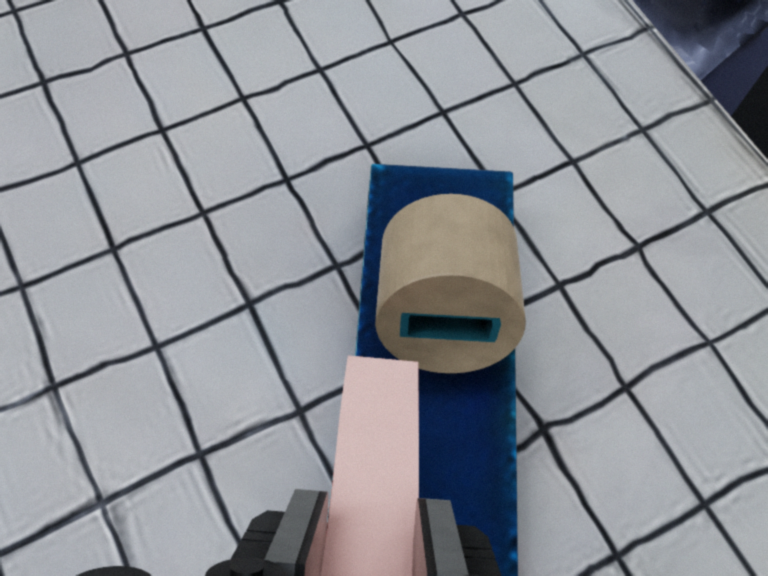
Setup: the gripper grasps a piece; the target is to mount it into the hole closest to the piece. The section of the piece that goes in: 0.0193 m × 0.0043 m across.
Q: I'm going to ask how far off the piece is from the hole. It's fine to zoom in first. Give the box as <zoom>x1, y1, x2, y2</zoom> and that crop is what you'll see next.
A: <zoom>150, 186, 540, 576</zoom>
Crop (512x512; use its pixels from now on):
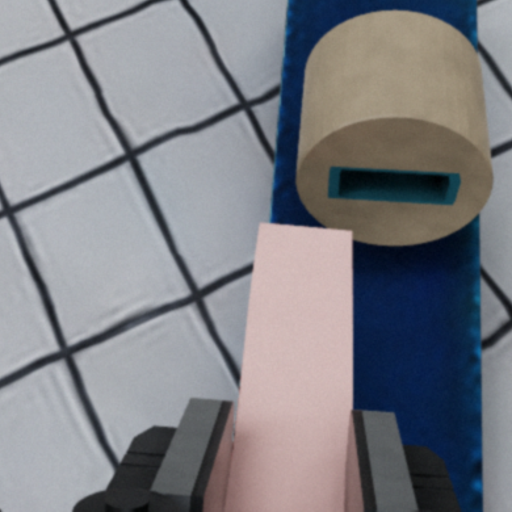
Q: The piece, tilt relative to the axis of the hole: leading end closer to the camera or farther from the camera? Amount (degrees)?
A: 4 degrees farther
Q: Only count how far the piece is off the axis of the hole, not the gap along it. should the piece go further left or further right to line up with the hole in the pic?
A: further right
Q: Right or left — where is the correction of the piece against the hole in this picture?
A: Right
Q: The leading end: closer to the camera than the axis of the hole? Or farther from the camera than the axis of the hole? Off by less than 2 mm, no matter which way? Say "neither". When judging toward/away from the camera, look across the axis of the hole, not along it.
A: Closer
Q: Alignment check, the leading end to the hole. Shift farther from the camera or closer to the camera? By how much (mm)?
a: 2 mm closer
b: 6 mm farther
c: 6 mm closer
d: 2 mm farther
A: b
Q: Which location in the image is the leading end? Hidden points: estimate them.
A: (305, 231)
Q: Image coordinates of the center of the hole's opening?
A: (393, 186)
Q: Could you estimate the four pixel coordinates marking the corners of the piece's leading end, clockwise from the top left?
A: (259, 222), (352, 229), (351, 241), (259, 234)
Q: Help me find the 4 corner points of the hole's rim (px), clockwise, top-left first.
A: (340, 169), (450, 175), (445, 202), (338, 196)
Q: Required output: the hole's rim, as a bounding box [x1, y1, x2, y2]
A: [338, 169, 450, 202]
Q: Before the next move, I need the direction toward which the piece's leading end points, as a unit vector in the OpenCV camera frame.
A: [0.05, -0.66, 0.75]
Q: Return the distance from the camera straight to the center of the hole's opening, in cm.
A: 21.3 cm
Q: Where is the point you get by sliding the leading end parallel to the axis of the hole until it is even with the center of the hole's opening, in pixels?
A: (310, 166)
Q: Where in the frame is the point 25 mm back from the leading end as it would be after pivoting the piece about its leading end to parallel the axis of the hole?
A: (298, 337)
